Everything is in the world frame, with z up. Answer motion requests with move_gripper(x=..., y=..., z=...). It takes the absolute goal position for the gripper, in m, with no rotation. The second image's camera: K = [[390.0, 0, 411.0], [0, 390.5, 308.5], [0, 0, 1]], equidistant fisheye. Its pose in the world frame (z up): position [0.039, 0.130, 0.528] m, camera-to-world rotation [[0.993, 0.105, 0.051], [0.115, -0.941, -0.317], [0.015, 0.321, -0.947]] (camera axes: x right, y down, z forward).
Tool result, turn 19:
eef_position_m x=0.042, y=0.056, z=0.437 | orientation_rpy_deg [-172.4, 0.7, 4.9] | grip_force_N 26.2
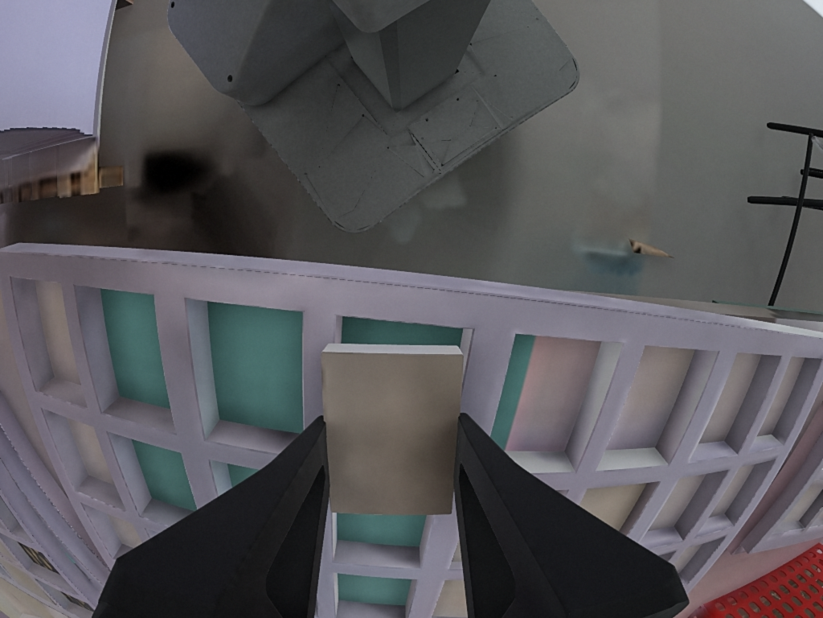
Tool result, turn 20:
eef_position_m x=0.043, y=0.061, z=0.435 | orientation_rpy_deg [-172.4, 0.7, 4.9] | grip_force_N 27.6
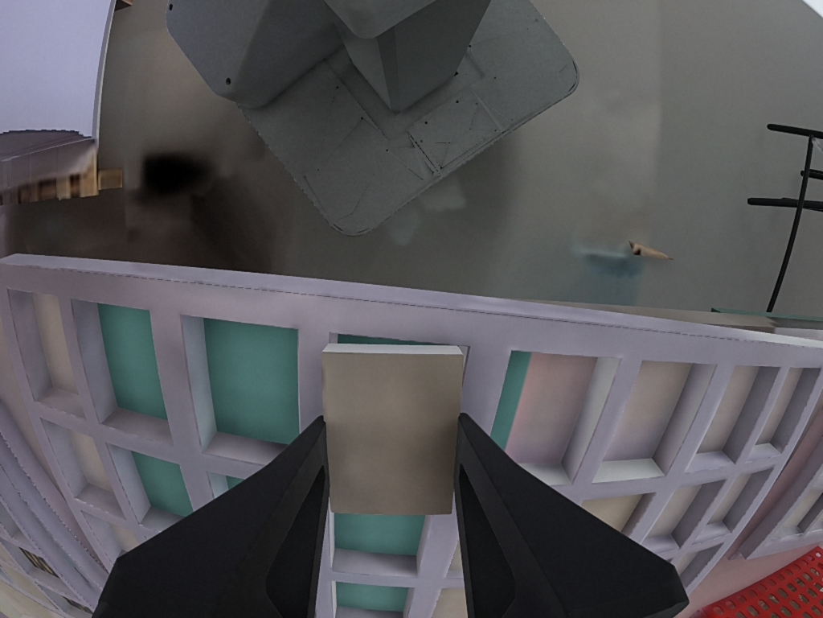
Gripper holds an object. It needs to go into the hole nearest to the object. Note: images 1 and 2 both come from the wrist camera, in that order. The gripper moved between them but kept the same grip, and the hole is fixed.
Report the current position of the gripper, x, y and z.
x=0.043, y=0.061, z=0.435
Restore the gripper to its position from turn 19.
move_gripper(x=0.042, y=0.056, z=0.437)
